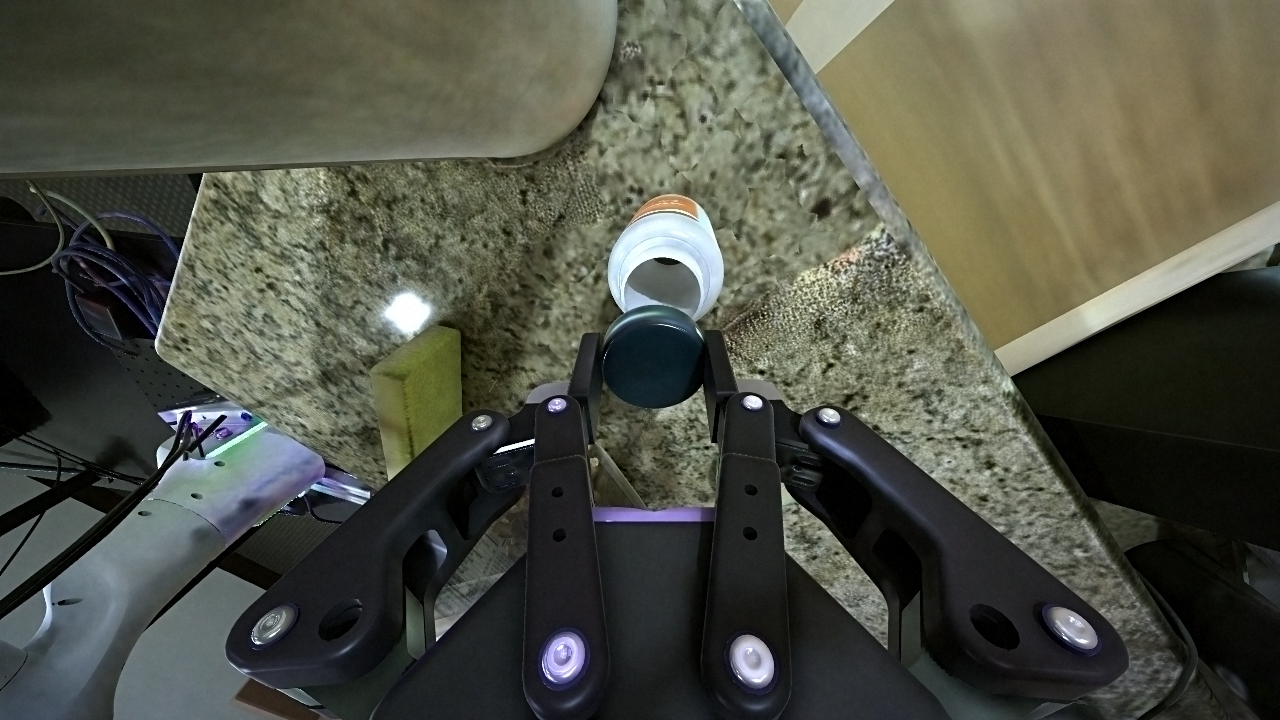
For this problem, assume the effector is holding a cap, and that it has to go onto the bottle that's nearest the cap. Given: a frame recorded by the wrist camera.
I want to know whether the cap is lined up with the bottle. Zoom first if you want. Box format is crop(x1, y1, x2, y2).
crop(530, 200, 790, 460)
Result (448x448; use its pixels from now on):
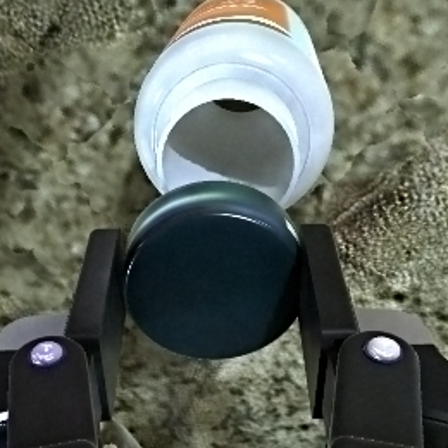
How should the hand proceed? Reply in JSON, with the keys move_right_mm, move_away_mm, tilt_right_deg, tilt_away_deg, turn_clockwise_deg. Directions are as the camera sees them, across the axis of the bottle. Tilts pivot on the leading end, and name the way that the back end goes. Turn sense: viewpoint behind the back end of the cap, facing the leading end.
{"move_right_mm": 0.1, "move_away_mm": -21.0, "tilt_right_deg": -7, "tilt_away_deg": -4, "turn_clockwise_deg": 0}
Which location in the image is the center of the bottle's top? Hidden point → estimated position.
(227, 165)
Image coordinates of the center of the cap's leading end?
(212, 258)
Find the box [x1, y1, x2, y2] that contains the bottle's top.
[156, 92, 300, 230]
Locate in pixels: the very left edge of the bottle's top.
(156, 154)
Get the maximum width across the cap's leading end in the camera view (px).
175 px
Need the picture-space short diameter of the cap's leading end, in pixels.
147 px
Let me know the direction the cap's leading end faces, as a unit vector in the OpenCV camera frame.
[-0.01, -0.56, 0.83]
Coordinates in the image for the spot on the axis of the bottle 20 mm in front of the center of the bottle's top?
(222, 200)
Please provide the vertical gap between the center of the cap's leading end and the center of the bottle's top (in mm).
5 mm
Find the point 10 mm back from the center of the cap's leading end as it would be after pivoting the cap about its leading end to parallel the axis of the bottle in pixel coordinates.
(209, 280)
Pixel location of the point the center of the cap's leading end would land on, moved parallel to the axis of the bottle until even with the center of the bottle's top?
(214, 248)
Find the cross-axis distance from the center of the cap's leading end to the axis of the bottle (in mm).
21 mm
